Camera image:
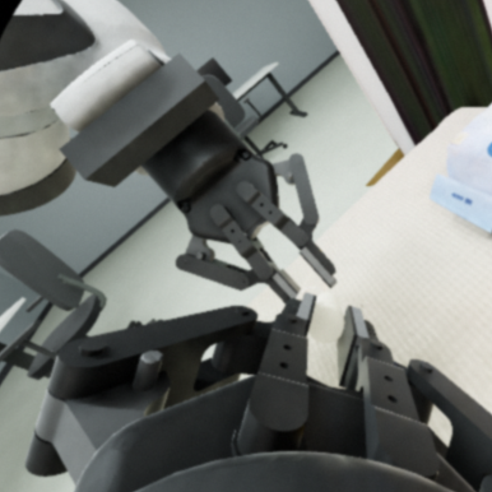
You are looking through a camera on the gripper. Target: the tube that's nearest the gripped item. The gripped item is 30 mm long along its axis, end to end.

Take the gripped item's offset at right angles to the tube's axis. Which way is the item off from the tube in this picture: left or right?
right
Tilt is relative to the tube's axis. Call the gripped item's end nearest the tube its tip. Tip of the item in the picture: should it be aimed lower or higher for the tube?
lower
